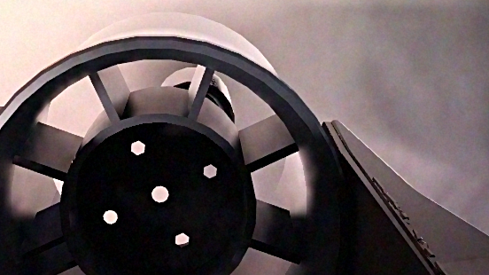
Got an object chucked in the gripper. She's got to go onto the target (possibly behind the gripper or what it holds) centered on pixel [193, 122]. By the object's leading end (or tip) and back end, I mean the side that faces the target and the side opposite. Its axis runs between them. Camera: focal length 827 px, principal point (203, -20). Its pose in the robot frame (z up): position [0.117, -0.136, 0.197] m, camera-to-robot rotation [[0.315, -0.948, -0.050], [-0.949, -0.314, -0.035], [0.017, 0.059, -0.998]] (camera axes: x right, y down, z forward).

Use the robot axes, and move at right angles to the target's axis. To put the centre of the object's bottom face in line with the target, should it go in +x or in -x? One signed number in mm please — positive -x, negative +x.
-2.9
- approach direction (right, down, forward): [-0.02, -0.06, 1.00]
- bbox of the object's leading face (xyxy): [39, 11, 294, 262]
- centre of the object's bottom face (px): (166, 138)
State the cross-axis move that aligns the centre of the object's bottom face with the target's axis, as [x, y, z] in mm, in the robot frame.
[2.9, -4.9, 0.0]
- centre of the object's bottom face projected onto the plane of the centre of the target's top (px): (168, 128)
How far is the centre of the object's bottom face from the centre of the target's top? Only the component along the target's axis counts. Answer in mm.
Hard to tell from nearly end-on: about 5 to 24 mm. A look from the side would settle it.
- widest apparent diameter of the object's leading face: 256 px
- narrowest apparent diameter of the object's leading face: 249 px
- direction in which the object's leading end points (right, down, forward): [-0.01, -0.08, 1.00]
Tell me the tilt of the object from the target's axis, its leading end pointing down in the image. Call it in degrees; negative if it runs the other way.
-1
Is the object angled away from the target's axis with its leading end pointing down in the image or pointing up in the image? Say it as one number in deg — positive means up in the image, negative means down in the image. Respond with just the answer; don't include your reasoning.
1
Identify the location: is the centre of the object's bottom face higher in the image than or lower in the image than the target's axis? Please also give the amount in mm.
1.2 mm lower
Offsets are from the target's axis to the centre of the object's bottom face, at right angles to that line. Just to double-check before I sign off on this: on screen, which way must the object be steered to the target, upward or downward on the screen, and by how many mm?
Upward, 1.2 mm
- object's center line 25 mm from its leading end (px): (162, 177)
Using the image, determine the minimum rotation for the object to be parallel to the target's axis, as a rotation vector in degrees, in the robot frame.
[0, 1, 0]
